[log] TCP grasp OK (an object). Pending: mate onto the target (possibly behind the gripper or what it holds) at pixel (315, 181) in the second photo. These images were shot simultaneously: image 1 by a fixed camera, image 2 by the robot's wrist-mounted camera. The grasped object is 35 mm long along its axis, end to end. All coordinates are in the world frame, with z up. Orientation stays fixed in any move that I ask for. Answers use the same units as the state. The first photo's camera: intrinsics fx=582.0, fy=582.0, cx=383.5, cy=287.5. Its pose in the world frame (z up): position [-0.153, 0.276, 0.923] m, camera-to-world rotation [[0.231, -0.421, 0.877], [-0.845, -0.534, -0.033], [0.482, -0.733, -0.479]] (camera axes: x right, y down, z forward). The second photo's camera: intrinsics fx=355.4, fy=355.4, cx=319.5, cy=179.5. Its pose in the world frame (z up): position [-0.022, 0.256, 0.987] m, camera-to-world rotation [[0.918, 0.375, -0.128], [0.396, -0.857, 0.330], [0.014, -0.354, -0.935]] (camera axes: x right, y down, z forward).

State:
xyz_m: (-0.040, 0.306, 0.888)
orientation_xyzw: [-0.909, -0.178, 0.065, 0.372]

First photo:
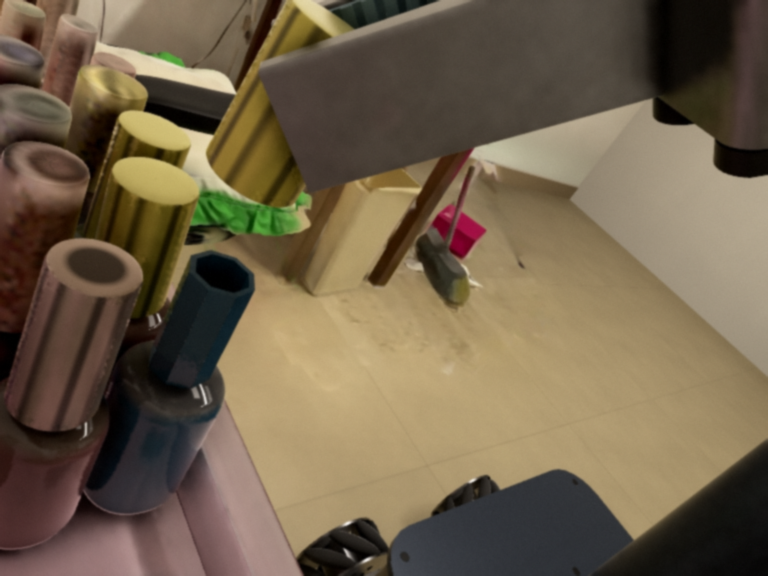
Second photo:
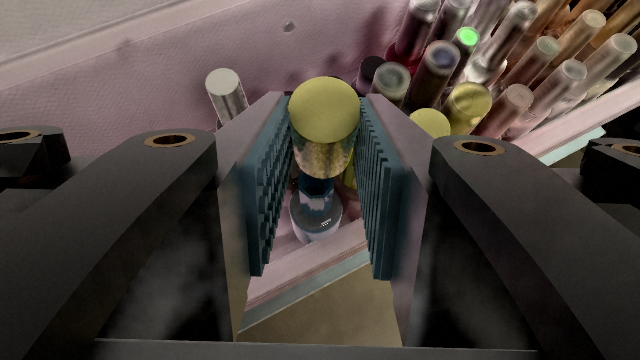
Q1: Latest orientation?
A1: [-0.909, -0.178, 0.065, 0.372]

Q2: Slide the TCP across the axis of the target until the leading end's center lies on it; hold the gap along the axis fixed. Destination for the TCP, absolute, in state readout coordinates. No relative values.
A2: (-0.041, 0.302, 0.888)
